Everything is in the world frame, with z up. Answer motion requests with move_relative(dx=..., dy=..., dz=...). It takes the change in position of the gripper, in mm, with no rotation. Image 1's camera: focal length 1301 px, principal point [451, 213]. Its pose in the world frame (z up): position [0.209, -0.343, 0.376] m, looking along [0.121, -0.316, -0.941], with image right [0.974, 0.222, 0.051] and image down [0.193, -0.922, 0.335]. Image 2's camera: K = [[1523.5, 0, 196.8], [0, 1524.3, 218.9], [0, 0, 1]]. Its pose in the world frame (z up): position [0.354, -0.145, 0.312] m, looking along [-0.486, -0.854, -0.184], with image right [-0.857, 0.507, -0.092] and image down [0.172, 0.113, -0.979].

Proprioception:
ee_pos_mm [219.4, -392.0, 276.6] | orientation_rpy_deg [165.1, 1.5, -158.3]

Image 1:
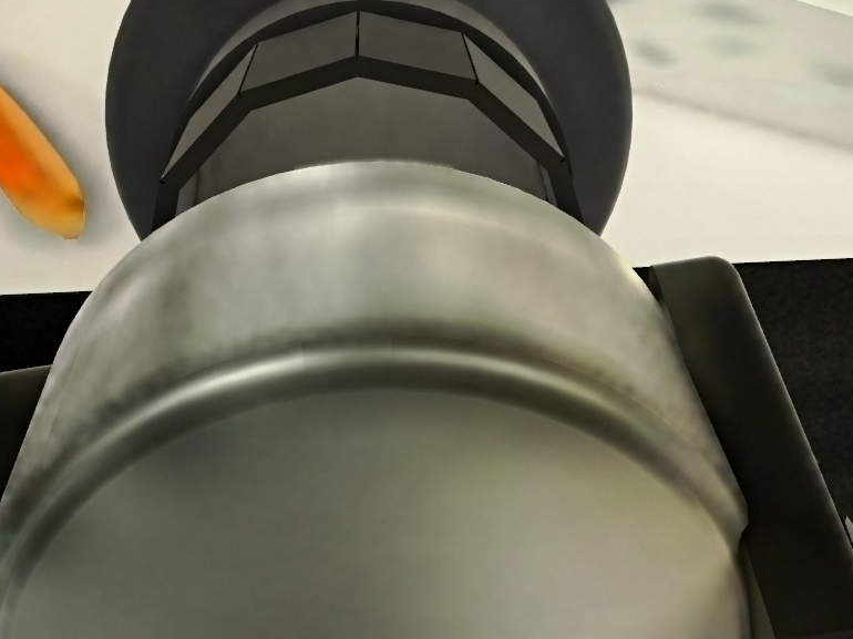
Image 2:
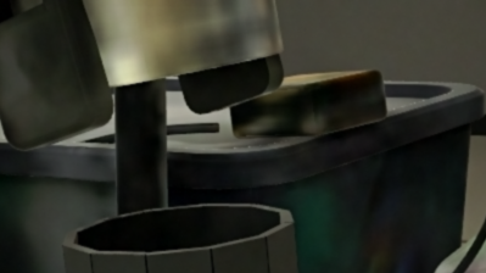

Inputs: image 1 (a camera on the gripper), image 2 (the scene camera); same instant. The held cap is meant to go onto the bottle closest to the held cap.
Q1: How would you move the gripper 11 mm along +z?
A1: move_relative(dx=0.0, dy=0.0, dz=11.0)
